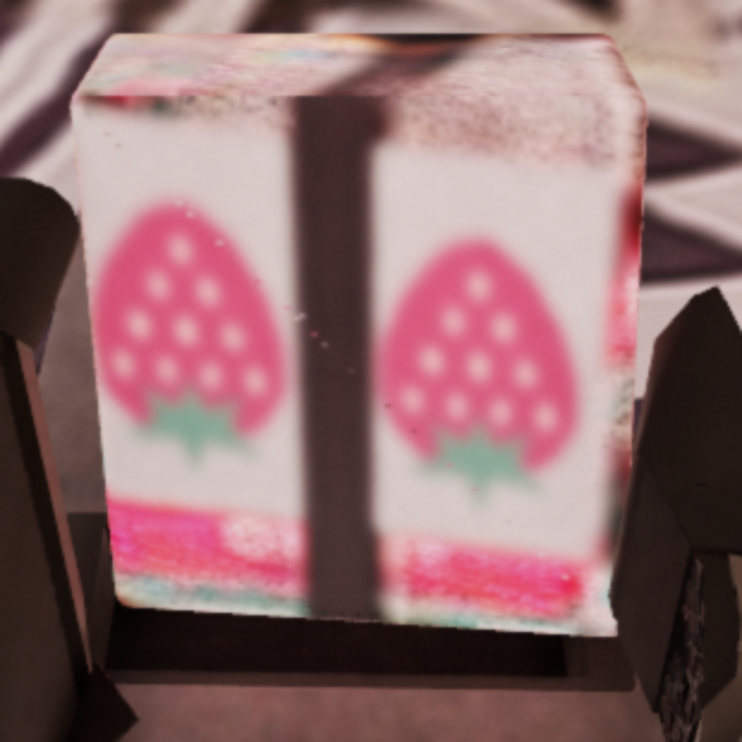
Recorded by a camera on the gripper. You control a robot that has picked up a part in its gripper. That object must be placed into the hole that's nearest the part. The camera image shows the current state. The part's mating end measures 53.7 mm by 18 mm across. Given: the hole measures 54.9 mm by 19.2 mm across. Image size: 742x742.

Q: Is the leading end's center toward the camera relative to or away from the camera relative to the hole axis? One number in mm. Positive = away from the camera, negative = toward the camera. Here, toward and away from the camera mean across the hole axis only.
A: -0.2
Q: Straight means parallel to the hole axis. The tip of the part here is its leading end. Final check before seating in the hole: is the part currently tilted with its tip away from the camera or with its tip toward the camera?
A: It is tilted with its tip 16° toward the camera.
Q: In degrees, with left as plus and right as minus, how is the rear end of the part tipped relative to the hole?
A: -2°
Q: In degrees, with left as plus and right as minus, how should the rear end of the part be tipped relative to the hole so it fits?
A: +2°
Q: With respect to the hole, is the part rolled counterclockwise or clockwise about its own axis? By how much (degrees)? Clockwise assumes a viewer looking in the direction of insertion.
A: clockwise, 2°
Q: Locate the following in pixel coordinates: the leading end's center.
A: (367, 569)
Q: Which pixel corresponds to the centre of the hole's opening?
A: (334, 596)
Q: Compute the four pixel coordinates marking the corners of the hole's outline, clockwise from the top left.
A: (104, 524), (568, 530), (590, 677), (80, 669)
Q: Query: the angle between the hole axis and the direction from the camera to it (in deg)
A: 34°
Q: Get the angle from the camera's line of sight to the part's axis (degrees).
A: 51°
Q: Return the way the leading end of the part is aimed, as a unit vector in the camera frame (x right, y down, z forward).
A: [-0.03, 0.91, 0.41]
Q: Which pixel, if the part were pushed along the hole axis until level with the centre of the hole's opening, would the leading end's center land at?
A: (366, 598)
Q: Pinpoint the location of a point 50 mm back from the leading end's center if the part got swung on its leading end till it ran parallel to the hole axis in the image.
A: (376, 225)
